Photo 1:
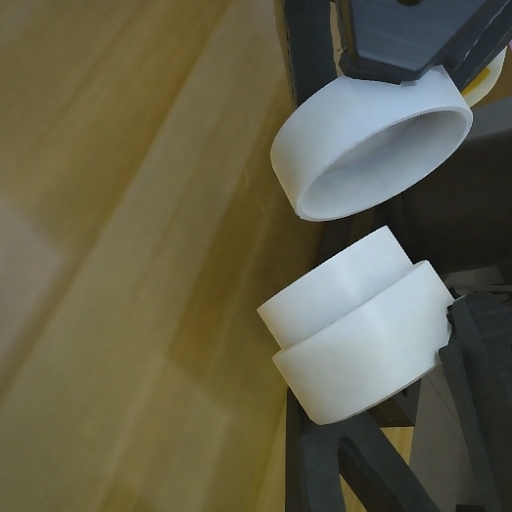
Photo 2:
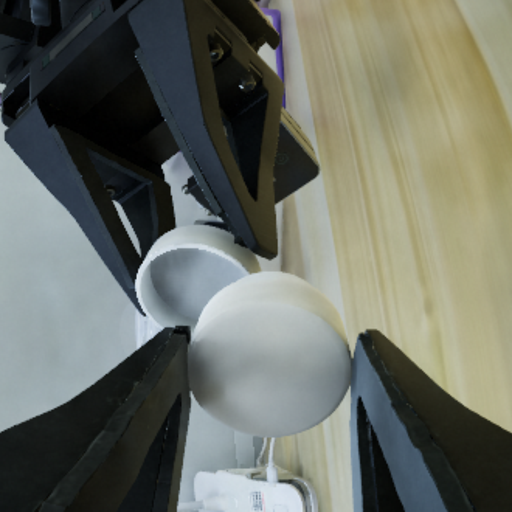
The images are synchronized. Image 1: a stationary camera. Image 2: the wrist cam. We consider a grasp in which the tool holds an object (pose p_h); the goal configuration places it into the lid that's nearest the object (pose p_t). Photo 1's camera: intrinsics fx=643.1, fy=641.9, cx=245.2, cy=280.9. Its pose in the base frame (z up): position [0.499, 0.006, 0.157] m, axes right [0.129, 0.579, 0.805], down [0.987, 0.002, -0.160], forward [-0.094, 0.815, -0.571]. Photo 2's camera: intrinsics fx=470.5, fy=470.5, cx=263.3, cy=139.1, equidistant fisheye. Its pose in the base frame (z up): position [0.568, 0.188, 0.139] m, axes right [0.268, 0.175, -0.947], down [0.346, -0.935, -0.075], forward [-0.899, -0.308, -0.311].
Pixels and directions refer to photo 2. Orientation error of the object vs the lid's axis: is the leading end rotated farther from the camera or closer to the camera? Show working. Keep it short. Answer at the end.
If it were straight, the object would be seen about 40° from end-on
It's seen about 26° from end-on
Its tail end leans 40 - 26 = 14° closer to the camera, so its leading end points farther from the camera
Final answer: Farther
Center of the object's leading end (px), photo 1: (321, 268)
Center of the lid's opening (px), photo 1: (383, 169)
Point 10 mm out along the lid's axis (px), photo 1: (410, 218)
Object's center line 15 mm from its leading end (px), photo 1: (365, 335)
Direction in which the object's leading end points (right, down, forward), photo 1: [-0.54, -0.84, 0.09]
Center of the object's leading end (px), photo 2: (271, 325)
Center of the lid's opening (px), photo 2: (196, 298)
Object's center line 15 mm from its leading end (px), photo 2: (269, 355)
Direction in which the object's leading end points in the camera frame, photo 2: [0.05, -0.06, 1.00]
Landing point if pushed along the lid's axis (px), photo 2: (273, 305)
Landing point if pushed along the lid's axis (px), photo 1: (302, 232)
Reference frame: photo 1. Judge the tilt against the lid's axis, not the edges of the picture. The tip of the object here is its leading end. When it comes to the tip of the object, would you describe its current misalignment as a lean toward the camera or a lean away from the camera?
Toward
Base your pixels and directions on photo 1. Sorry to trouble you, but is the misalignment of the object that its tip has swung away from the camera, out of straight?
No
